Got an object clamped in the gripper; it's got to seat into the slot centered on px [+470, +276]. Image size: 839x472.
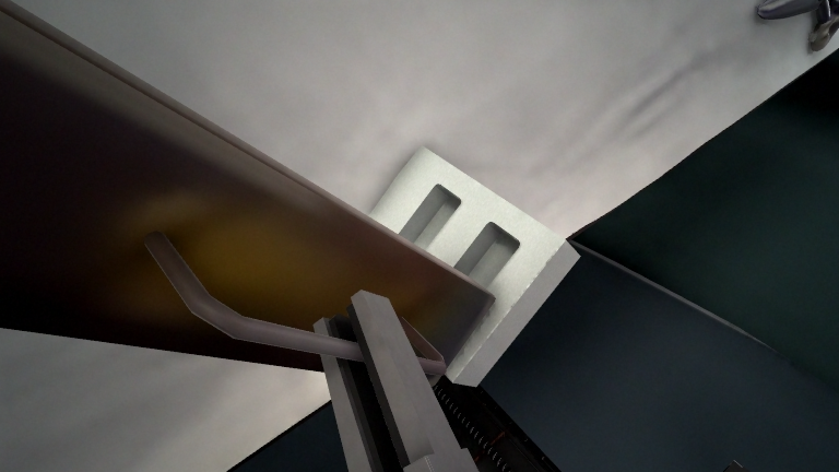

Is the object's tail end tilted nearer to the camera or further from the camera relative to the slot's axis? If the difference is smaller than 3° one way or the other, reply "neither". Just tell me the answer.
neither

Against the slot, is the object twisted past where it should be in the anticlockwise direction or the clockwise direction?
anticlockwise

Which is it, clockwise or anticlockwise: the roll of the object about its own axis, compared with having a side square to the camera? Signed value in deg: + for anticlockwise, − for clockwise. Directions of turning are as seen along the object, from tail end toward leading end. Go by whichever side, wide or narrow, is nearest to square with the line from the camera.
-19
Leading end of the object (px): [453, 332]
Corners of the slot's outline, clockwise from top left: [490, 219], [522, 242], [450, 334], [422, 306]
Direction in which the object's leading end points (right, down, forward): [0.51, 0.33, 0.79]
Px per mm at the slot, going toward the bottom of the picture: 1.8
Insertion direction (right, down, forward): [0.54, 0.33, 0.78]
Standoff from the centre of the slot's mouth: 3 mm
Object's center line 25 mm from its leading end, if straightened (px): [428, 324]
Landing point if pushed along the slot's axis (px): [455, 333]
